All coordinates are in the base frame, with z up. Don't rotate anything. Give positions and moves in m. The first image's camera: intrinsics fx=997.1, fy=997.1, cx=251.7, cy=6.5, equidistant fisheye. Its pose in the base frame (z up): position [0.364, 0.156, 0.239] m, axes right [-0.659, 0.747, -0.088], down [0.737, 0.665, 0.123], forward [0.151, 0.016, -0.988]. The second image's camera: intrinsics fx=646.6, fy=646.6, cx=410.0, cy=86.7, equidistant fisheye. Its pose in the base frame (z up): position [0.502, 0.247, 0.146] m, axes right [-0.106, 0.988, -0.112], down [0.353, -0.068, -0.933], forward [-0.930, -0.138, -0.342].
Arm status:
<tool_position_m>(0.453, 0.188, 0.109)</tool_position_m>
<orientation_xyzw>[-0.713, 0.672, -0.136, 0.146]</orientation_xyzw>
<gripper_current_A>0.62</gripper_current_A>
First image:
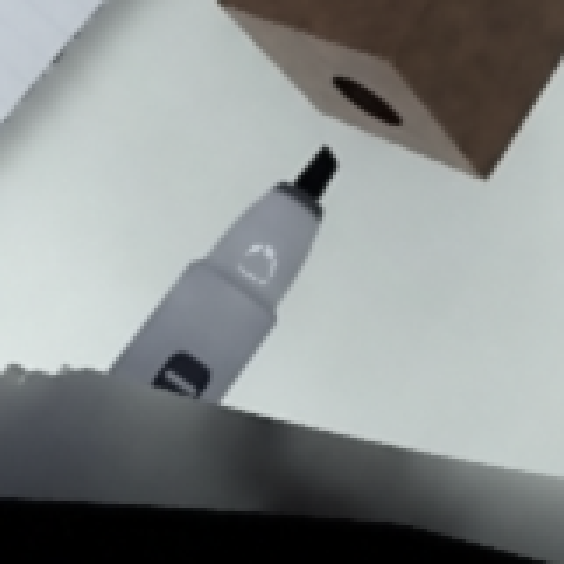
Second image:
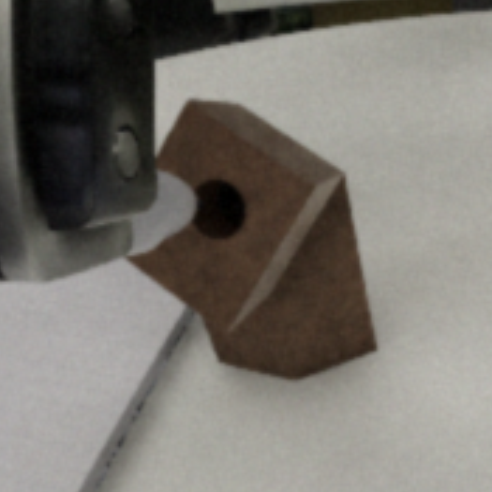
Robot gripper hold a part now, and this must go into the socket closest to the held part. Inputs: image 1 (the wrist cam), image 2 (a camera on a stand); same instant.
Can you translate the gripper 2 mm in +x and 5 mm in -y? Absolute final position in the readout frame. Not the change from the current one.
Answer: (0.455, 0.183, 0.109)
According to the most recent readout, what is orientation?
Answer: [-0.713, 0.672, -0.136, 0.146]
